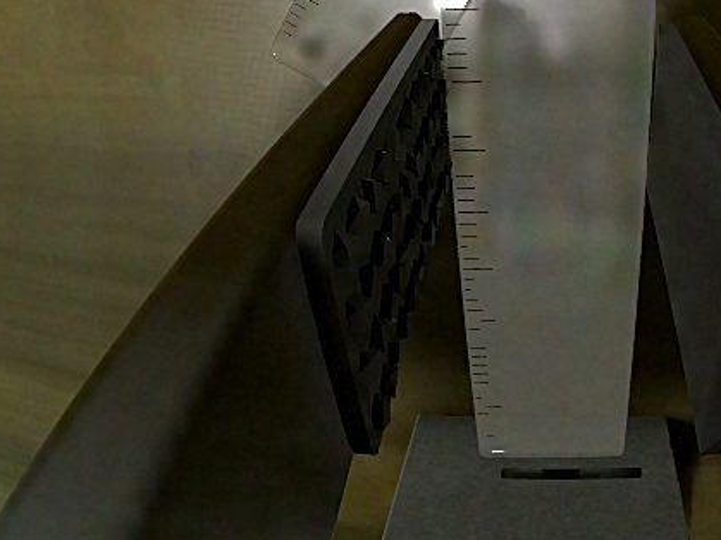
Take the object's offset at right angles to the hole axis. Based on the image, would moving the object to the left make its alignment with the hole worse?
Yes
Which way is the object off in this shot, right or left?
It's off to the left.
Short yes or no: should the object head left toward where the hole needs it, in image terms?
No
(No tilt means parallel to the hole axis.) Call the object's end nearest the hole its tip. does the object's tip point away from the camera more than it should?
yes
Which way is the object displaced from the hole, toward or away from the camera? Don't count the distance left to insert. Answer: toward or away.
toward
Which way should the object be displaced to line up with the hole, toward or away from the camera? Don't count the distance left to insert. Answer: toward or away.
away
